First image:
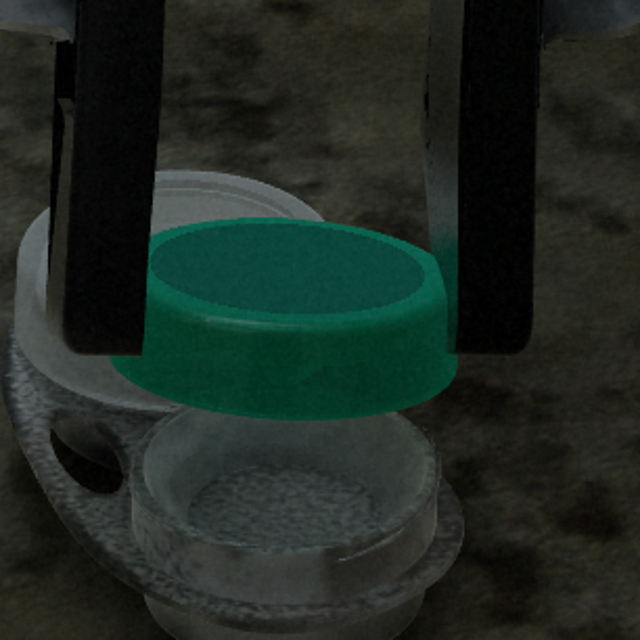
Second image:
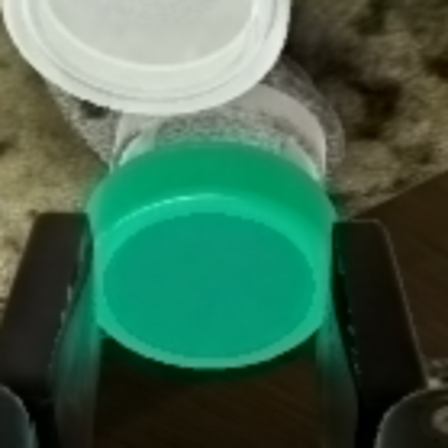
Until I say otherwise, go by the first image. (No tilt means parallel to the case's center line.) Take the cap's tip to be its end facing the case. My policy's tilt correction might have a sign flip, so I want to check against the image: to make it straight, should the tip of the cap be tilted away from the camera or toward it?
The tip should be tilted away from the camera.
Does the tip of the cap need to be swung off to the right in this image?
Yes.
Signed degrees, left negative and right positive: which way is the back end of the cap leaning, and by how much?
+2.9°
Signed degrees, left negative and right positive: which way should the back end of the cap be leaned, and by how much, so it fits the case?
-2.9°
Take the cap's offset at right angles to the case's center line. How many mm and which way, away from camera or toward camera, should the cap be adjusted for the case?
1.7 mm toward the camera.
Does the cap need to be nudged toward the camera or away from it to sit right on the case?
Toward it
